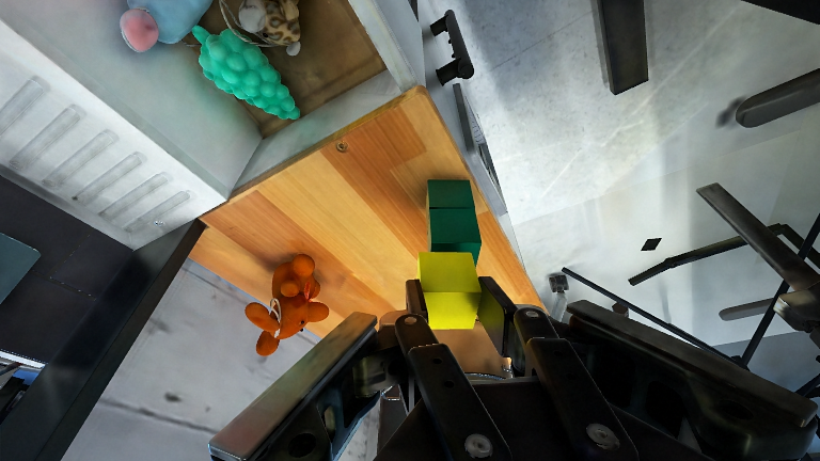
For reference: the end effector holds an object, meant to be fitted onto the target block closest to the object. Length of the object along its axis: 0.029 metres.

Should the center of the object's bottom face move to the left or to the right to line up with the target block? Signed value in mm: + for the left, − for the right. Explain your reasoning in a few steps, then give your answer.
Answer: Leading end at [442, 270], target block at [454, 259]
Gap along the axis ≈ 10.8 mm
Pushed straight on, it lands at [441, 256]
Its miss has a component of 12.5 px to the left
Scale that way ≈ 1.69 px/mm
Offset = 12.5 / 1.69 = 7.4 mm
Answer: -7.4

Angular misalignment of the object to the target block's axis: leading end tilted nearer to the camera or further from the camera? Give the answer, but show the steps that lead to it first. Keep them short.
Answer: If it were straight, the object would be seen about 53° from end-on
It's seen about 45° from end-on
Its tail end leans 53 - 45 = 8° nearer to the camera, so its leading end points further from the camera
Answer: further

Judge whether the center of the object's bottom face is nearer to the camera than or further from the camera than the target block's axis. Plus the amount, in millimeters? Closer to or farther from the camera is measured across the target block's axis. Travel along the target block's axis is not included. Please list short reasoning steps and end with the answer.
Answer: Leading end at [442, 270], target block at [454, 259]
Gap along the axis ≈ 10.8 mm
Pushed straight on, it lands at [441, 256]
Its miss has a component of 4.1 px nearer to the camera
Scale that way ≈ 1.06 px/mm
Offset = 4.1 / 1.06 = 3.9 mm
Answer: 3.9 mm nearer

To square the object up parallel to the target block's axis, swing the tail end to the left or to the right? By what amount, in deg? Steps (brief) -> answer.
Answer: Leading end at [442, 270]
20 mm back along its center line: [446, 297]
If it were straight, that would be at [445, 301]
The difference has a component of 1.8 px to the right
At about 1.91 px/mm, that's 1.8 / 1.91 = 0.9 mm
Its tail end leans asin(0.9 / 20) = 3° that way, so its leading end points to the left
Answer: 3 deg left

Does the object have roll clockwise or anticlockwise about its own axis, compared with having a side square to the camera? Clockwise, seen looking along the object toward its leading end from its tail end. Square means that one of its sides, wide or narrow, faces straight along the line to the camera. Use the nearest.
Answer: clockwise
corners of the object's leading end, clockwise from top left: [418, 251], [471, 251], [464, 288], [416, 288]
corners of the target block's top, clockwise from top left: [431, 242], [482, 242], [475, 273], [428, 273]
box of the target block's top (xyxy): [428, 242, 482, 273]
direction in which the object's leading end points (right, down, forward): [-0.03, -0.60, 0.80]
